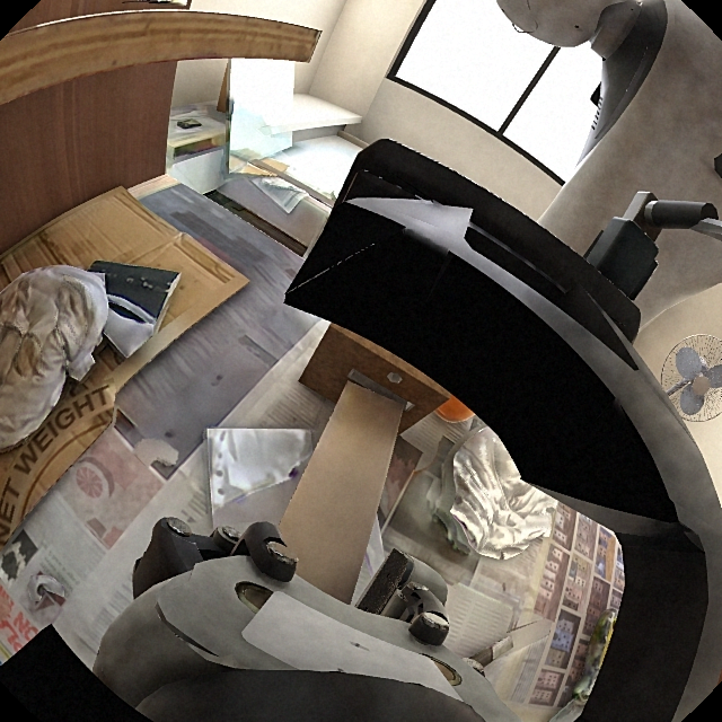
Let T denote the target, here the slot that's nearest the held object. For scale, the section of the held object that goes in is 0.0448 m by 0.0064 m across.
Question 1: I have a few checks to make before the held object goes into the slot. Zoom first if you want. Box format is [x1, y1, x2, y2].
[200, 330, 500, 630]
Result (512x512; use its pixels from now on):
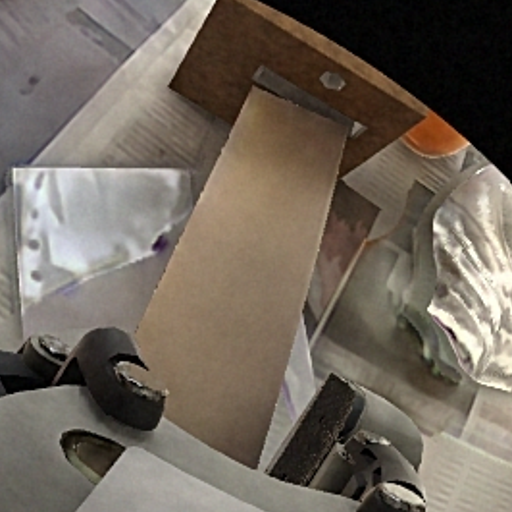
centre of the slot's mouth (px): (309, 103)
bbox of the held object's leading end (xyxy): [249, 83, 349, 137]
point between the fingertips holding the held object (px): (199, 401)
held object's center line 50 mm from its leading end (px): (269, 196)
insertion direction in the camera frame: [0.32, -0.69, 0.65]
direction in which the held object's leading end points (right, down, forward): [0.24, -0.54, 0.81]
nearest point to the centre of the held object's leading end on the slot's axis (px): (307, 110)
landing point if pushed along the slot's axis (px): (301, 104)
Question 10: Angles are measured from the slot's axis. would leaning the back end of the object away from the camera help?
yes
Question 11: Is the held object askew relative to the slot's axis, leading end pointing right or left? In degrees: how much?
left, 2°
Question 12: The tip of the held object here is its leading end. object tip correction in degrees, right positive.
2
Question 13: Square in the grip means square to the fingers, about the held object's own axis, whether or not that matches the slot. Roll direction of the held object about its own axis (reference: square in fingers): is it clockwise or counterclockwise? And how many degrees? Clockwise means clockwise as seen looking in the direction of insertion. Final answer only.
counterclockwise, 2°
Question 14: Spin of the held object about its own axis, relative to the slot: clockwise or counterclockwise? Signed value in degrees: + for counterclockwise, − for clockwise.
9
